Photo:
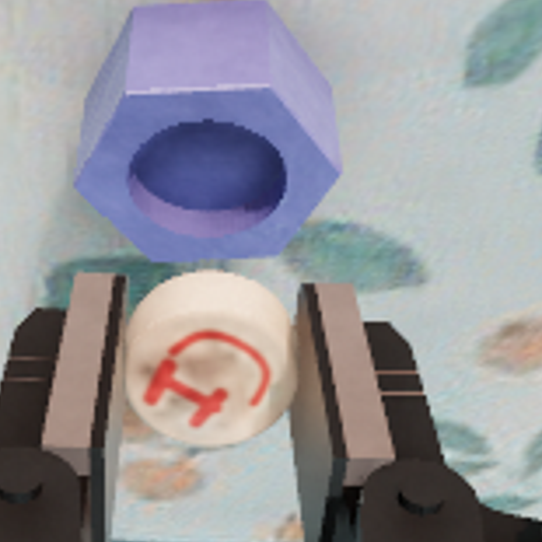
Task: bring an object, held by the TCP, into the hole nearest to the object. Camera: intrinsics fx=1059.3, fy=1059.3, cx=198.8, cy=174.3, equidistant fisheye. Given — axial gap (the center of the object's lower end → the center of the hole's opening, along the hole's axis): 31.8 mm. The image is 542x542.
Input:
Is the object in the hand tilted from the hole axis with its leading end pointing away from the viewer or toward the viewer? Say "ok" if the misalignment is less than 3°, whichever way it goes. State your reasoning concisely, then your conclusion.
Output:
If it were straight, the object would be seen about 52° from end-on
It's seen about 34° from end-on
Its back end leans 52 - 34 = 18° toward the viewer, so its leading end points away from the viewer
=> Away

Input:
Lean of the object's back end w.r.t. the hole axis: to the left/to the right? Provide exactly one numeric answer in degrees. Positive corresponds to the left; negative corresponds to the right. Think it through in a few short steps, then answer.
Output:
Leading end at (210, 339)
10 mm back along its center line: (210, 382)
If it were straight, that would be at (210, 398)
The difference has a component of 0.0 px to the right
At about 7.59 px/mm, that's 0.0 / 7.59 = 0.0 mm
Its back end leans asin(0.0 / 10) = 0° that way
=> 0

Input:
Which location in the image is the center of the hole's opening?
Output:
(207, 181)

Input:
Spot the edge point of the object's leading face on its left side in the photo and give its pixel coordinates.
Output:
(126, 339)

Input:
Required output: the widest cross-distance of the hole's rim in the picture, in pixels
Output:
160

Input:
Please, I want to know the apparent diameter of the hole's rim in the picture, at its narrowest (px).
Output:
116

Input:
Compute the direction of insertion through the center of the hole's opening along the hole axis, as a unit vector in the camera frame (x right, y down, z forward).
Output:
[0.01, -0.68, 0.73]

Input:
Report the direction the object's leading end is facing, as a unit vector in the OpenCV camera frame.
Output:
[0.01, -0.43, 0.90]

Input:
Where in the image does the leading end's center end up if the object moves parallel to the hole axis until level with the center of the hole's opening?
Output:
(210, 182)

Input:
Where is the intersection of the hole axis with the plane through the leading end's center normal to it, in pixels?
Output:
(206, 339)
